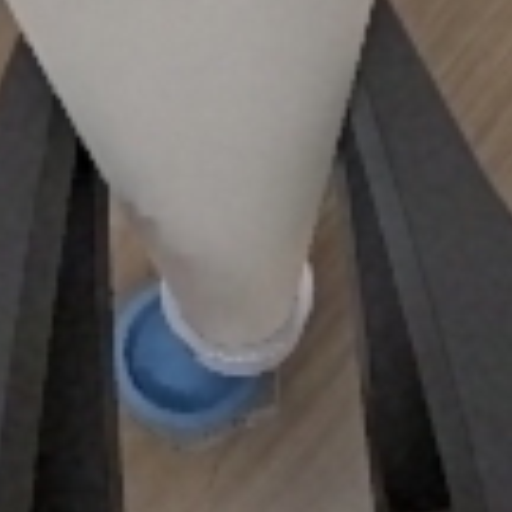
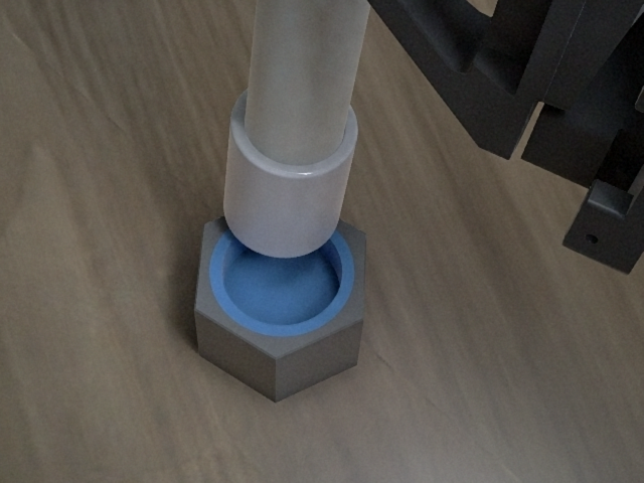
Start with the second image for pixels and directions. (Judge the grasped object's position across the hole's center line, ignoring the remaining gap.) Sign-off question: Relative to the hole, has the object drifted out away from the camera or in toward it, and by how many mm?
Out away from the camera, 17.6 mm
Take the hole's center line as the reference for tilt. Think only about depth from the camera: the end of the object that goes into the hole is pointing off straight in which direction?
Toward the camera
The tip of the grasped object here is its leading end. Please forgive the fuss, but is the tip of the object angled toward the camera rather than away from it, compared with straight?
Yes
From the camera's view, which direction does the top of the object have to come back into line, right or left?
Left
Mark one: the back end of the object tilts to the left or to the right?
right
